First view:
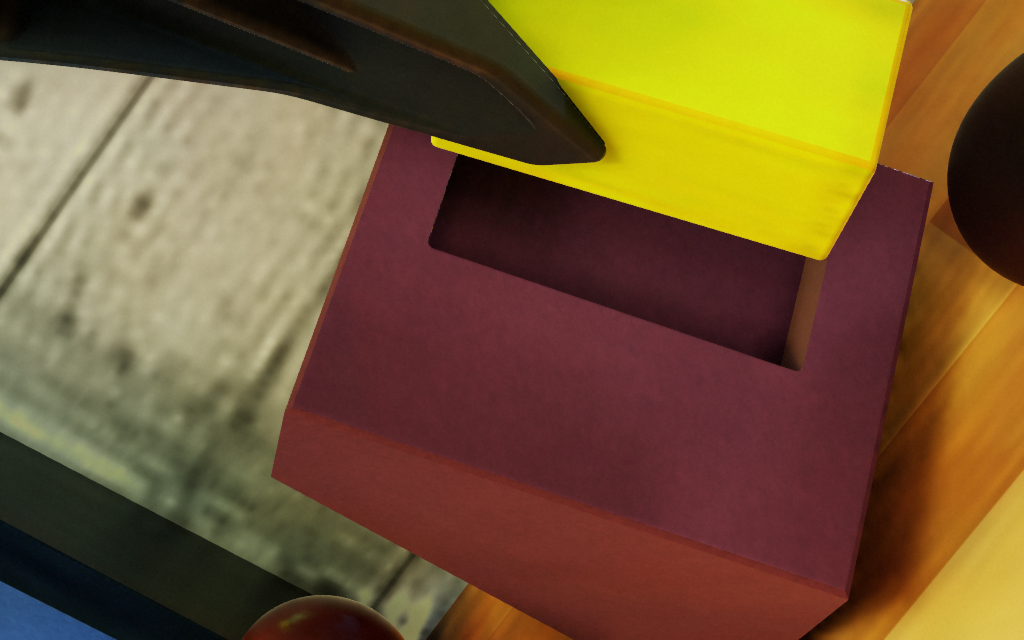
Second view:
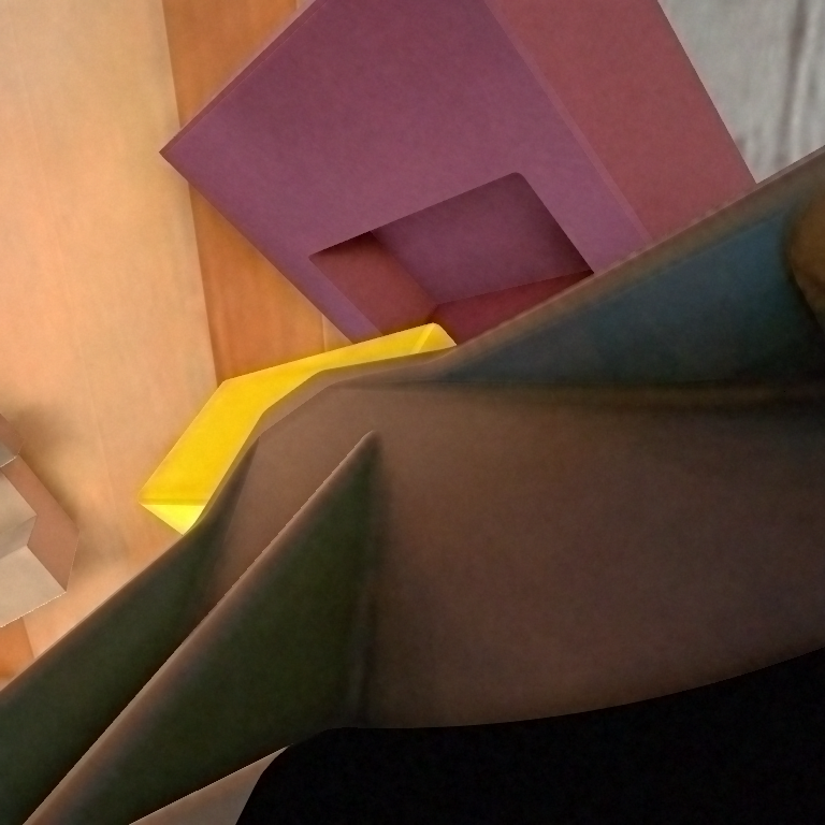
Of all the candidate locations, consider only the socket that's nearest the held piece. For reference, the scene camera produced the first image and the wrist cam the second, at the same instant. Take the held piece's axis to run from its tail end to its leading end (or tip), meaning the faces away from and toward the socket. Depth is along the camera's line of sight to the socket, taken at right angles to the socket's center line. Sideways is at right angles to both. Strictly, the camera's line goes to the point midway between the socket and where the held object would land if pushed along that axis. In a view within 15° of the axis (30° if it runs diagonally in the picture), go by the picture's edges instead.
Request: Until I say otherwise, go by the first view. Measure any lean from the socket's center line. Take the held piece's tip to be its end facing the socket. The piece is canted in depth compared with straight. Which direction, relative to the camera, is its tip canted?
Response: Away from the camera
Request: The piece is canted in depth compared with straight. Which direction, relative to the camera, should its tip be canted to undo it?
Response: Toward the camera
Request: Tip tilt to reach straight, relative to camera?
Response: 2° toward the camera.
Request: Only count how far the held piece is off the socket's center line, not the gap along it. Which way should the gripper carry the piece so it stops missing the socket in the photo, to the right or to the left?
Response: It should carry it to the right.
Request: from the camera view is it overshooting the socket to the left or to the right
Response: to the left
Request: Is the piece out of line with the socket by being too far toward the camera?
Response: Yes
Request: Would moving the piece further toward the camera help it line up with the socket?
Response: No
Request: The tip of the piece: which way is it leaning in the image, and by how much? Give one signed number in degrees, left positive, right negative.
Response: -4°
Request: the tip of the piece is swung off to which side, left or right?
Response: right
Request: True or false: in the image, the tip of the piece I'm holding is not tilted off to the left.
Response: True
